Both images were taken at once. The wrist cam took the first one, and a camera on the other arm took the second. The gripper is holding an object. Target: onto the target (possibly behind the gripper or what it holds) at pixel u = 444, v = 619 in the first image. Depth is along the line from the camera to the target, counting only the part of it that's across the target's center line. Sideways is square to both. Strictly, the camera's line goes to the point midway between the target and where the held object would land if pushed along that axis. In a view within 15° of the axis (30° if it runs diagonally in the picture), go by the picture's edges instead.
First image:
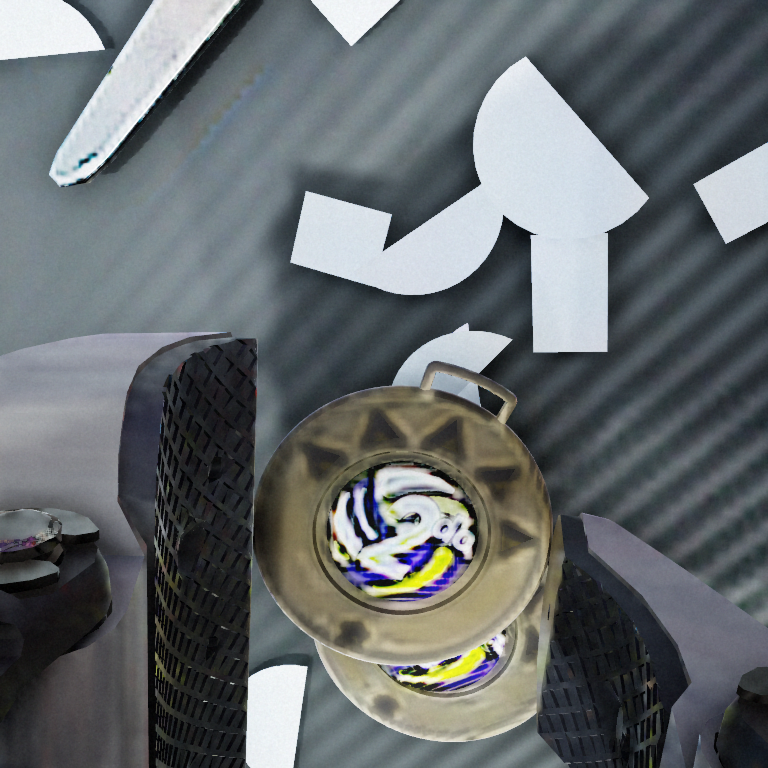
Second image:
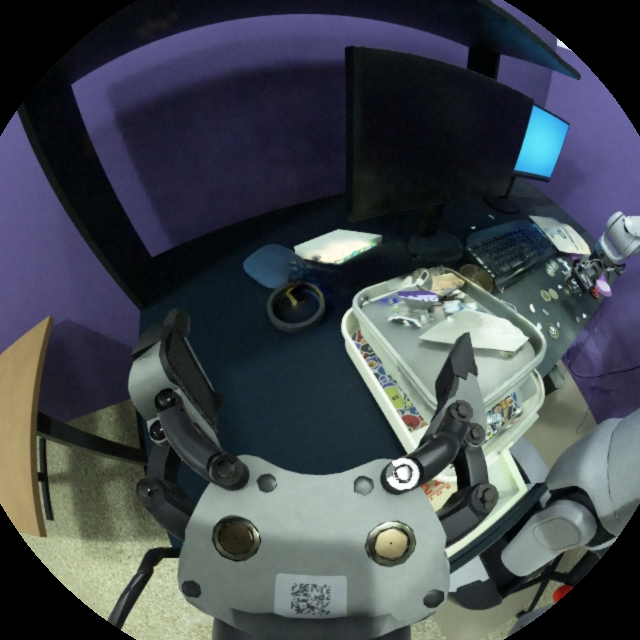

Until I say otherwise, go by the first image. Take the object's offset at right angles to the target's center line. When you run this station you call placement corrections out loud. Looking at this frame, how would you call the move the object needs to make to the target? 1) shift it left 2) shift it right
2

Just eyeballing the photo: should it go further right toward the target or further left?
It should go further right.
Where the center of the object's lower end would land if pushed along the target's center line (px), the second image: (568, 288)

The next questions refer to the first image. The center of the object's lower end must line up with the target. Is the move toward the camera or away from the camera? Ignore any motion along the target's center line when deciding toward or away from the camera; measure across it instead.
Away

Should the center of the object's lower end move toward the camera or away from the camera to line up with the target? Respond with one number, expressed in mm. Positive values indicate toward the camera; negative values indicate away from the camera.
-17
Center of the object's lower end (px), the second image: (569, 287)

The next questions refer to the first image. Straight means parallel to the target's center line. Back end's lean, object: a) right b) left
a
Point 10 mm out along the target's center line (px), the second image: (569, 289)
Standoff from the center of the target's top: 8 mm
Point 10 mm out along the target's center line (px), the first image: (437, 659)
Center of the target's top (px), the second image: (567, 291)
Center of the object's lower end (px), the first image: (407, 516)
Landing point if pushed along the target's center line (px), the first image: (414, 494)
